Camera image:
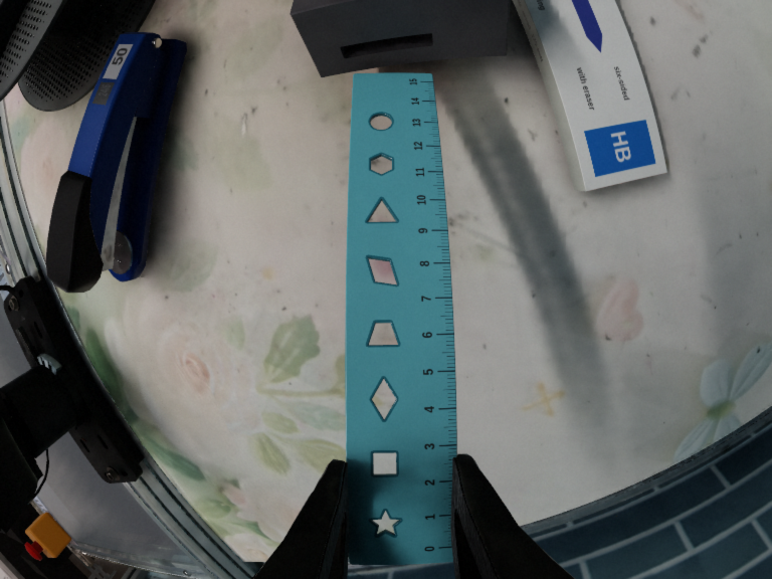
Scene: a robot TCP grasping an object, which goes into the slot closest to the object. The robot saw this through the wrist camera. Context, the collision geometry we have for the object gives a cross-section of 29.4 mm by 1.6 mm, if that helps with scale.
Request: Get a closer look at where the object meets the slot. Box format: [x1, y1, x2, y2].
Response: [90, 0, 560, 470]
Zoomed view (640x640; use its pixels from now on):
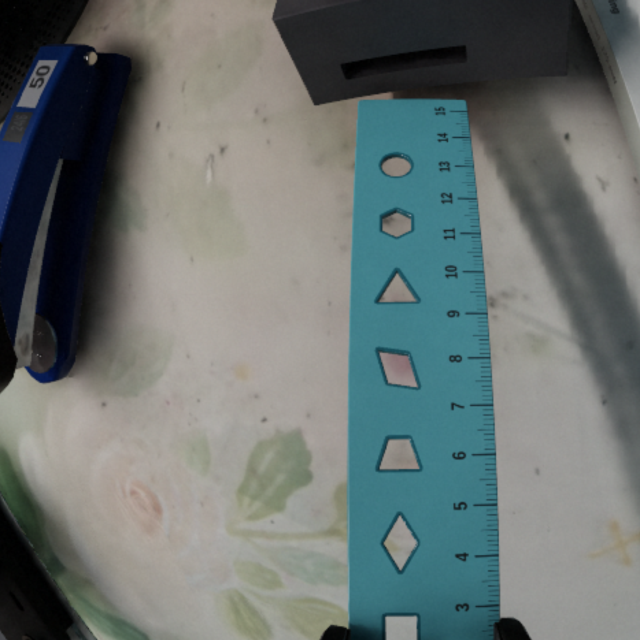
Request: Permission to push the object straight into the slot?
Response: No. Twist the object 11° counterclockwise, as seen from its back end. Shift the object 2 mm left and 8 mm towards the camera. Then slide it straight in.
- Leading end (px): (412, 100)
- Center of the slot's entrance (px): (404, 61)
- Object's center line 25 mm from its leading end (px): (414, 168)
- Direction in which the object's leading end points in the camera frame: [-0.01, -0.97, 0.25]
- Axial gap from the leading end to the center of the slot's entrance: 8 mm
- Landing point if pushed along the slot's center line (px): (411, 82)
